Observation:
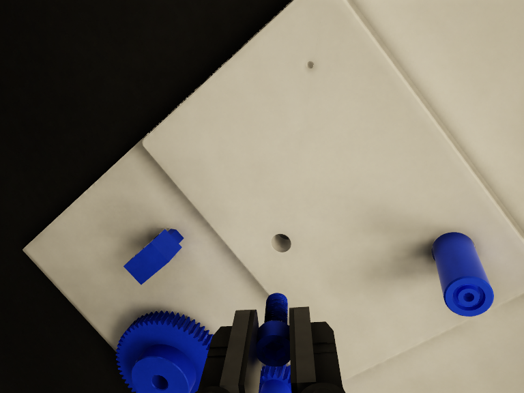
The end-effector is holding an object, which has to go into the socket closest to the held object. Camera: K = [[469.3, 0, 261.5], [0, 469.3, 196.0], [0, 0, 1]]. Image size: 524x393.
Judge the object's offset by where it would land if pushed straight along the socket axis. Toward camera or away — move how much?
3.6 mm toward the camera.

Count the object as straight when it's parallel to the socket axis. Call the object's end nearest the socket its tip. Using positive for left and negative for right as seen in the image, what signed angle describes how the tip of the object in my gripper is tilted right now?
10°

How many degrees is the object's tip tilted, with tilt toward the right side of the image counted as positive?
-10°
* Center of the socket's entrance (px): [280, 243]
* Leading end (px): [277, 301]
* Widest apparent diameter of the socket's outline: 20 px
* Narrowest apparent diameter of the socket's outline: 17 px
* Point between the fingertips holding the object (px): [274, 344]
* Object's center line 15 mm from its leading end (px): [275, 326]
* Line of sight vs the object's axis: 33°
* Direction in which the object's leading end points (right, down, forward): [0.06, -0.35, 0.93]
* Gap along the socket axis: 38.1 mm
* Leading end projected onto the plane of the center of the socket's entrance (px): [294, 256]
